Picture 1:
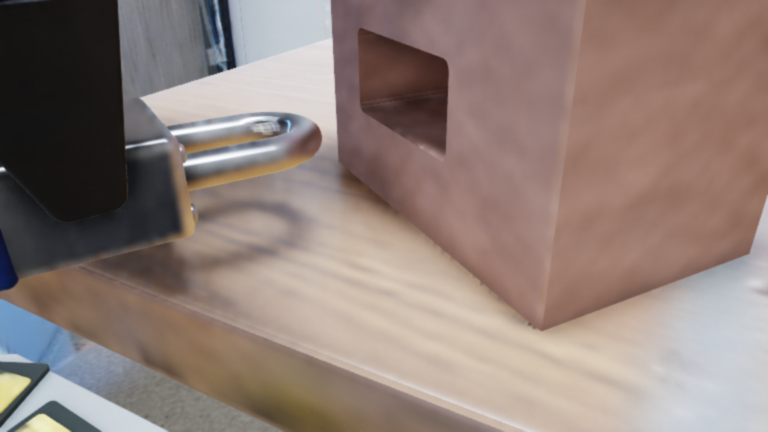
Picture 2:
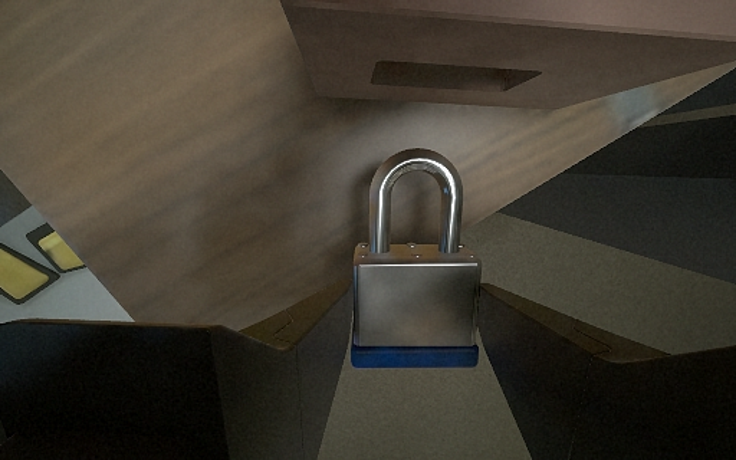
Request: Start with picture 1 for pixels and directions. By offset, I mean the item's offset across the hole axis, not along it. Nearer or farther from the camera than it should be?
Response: farther
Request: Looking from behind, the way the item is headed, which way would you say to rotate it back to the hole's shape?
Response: Clockwise.
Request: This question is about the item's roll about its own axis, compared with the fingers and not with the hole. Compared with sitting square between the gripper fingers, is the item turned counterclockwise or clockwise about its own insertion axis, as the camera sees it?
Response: Clockwise
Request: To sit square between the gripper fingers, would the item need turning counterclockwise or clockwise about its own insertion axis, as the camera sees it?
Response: Counterclockwise
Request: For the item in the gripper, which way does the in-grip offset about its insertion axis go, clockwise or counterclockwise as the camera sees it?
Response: clockwise
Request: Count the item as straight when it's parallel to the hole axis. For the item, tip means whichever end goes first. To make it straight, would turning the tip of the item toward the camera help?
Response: Yes
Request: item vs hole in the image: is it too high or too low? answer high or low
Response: low
